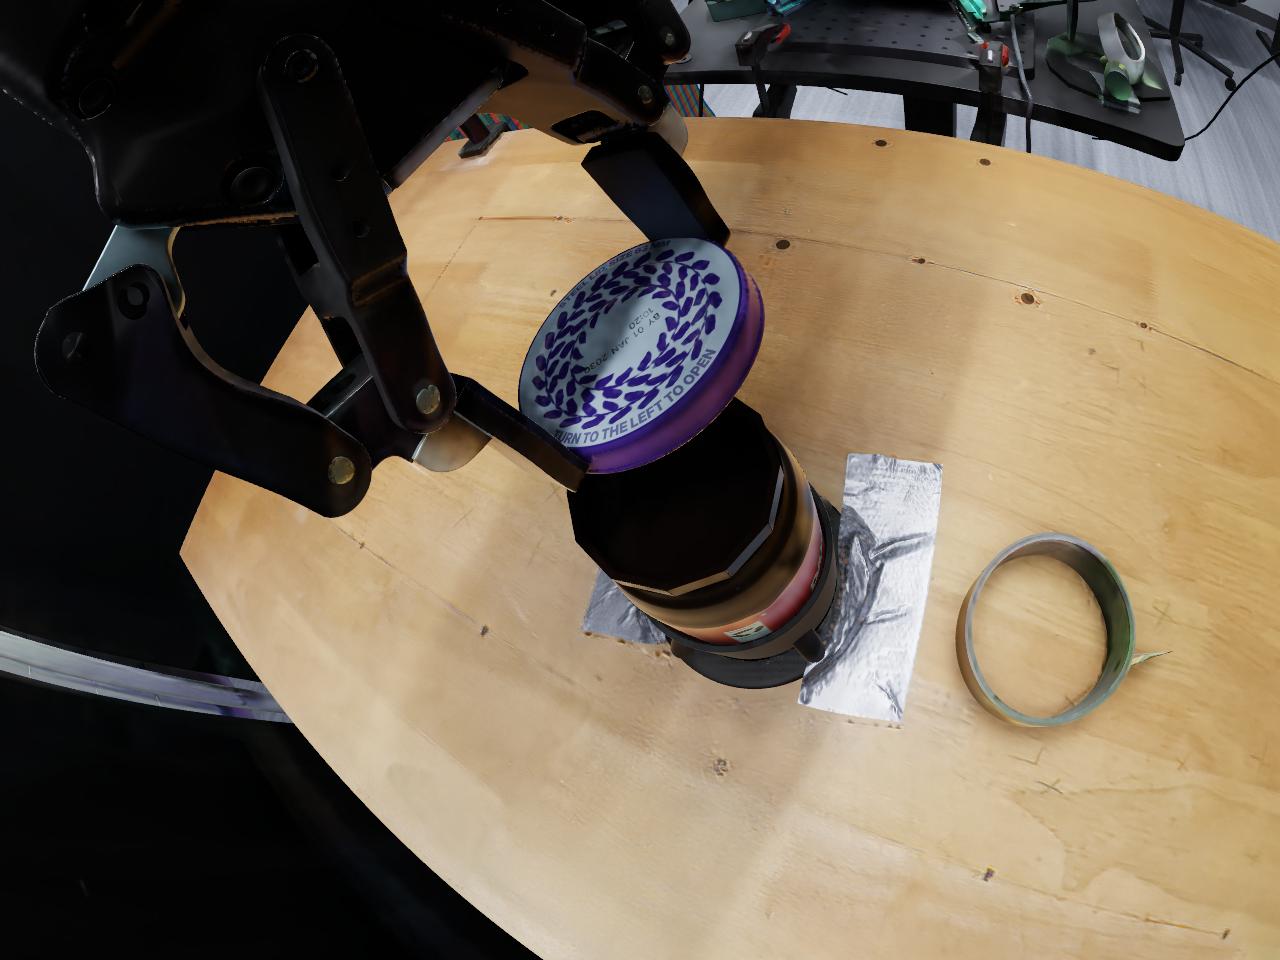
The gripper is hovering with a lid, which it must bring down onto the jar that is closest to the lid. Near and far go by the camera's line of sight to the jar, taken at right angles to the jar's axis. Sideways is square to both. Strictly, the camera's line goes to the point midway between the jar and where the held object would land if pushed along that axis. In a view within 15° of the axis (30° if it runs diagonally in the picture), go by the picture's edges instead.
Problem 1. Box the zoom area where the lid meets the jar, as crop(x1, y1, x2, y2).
crop(370, 170, 960, 760)
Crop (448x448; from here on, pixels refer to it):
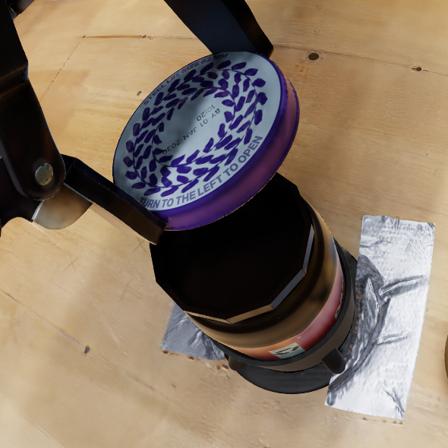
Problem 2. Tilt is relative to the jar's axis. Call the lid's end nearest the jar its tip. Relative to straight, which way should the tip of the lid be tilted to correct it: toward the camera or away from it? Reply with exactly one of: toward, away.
away
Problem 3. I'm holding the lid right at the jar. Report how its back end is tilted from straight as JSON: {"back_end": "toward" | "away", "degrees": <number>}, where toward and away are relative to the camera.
{"back_end": "away", "degrees": 11}
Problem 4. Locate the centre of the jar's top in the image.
(225, 234)
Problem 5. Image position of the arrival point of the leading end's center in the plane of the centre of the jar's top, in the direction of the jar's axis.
(229, 177)
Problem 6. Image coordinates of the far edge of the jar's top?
(187, 178)
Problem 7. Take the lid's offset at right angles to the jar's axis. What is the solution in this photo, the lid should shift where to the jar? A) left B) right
A
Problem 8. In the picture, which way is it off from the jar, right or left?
right
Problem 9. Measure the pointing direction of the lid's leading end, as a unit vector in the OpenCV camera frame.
[0.54, 0.43, 0.73]
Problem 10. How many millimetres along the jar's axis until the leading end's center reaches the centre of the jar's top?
25.6 mm
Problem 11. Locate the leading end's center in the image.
(205, 139)
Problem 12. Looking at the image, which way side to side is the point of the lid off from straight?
Right
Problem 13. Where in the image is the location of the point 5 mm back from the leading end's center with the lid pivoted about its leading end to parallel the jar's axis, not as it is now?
(199, 130)
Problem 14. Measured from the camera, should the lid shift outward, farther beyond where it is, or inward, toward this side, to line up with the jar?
Inward
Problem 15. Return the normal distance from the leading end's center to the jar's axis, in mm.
23.0 mm
